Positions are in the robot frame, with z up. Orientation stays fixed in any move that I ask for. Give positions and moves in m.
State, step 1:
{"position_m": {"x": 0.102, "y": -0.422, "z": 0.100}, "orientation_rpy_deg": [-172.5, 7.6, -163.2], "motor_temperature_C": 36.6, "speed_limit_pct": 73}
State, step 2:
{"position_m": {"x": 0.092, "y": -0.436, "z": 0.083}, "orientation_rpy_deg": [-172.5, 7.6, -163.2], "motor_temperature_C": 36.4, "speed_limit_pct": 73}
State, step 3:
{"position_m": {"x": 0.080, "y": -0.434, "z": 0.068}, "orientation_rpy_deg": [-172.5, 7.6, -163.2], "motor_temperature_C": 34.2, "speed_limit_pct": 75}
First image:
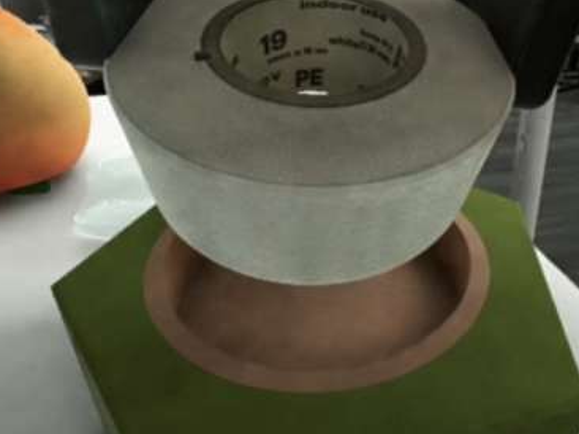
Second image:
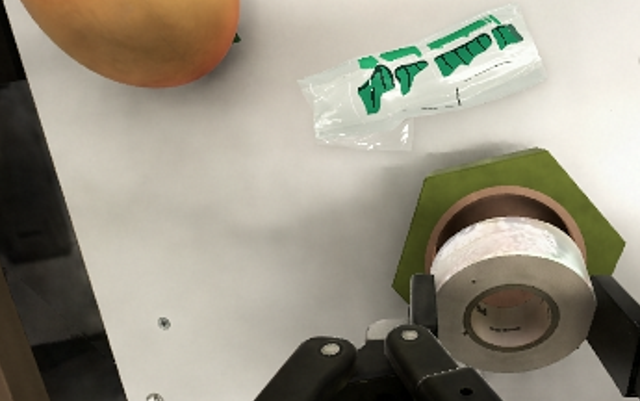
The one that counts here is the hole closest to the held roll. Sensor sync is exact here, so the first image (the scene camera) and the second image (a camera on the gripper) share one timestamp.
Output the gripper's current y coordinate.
-0.434 m
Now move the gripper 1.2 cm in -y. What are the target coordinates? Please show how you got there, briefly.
Now at {"x": 0.080, "y": -0.434, "z": 0.068}
Move by {"x": 0.000, "y": -0.012, "z": 0.000}
x: 0.080 + 0.000 = 0.080
y: -0.434 - 0.012 = -0.446
z: 0.068 + 0.000 = 0.068
Final answer: {"x": 0.080, "y": -0.446, "z": 0.068}
